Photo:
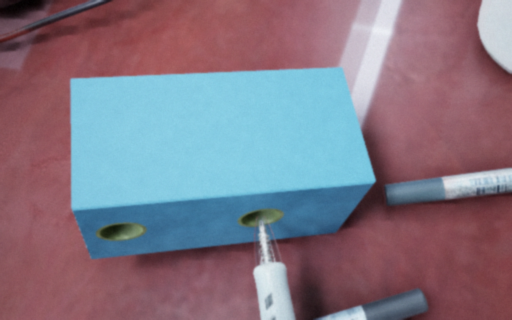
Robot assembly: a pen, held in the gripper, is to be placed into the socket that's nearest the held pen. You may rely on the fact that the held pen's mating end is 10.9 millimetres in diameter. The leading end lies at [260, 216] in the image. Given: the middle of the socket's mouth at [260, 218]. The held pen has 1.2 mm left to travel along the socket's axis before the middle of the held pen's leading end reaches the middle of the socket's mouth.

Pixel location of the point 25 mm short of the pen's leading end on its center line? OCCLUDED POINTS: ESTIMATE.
[273, 290]
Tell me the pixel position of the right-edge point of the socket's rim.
[280, 214]
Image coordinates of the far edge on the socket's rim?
[261, 224]
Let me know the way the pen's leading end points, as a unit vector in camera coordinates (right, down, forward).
[-0.16, -0.89, 0.42]
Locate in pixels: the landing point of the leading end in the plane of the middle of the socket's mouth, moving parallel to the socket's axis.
[260, 213]
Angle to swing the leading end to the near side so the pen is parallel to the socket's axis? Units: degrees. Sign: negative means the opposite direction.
-2
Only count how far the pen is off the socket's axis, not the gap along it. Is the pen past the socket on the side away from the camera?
No
